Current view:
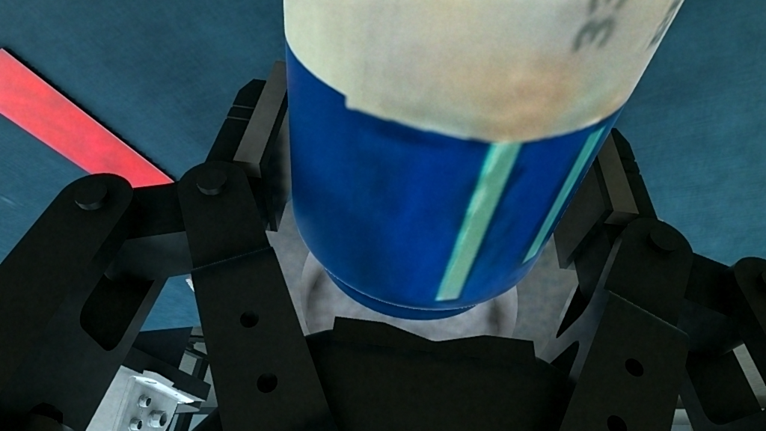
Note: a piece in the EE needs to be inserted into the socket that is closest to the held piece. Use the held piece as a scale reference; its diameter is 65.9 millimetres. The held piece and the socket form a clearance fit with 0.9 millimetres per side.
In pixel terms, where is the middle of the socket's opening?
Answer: [409, 284]
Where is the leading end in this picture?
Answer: [410, 238]
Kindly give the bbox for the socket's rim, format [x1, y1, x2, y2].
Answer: [300, 197, 517, 398]
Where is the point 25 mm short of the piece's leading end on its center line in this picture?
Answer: [426, 172]
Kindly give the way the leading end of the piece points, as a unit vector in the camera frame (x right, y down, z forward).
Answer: [-0.11, 0.70, 0.71]
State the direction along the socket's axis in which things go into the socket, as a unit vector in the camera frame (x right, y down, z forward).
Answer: [-0.05, 0.56, 0.83]
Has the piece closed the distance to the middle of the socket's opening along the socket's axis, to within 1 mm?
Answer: no
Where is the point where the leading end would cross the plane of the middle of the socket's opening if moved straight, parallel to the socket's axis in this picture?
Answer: [404, 266]
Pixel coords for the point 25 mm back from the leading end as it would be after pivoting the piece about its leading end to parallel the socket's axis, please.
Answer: [421, 185]
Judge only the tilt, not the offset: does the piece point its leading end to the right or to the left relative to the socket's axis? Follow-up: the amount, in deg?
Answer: left, 1 degree
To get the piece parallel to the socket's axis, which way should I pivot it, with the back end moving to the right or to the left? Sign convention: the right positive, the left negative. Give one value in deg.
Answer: -1
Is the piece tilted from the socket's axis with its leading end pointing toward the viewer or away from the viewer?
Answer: toward
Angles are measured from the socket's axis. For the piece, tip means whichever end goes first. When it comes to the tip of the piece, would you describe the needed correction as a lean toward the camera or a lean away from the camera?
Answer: Away
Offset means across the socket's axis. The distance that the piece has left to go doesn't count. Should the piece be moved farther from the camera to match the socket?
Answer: No
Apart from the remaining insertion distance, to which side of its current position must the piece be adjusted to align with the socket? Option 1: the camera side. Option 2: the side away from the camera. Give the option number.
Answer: 1
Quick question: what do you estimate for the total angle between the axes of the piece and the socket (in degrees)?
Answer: 11 degrees
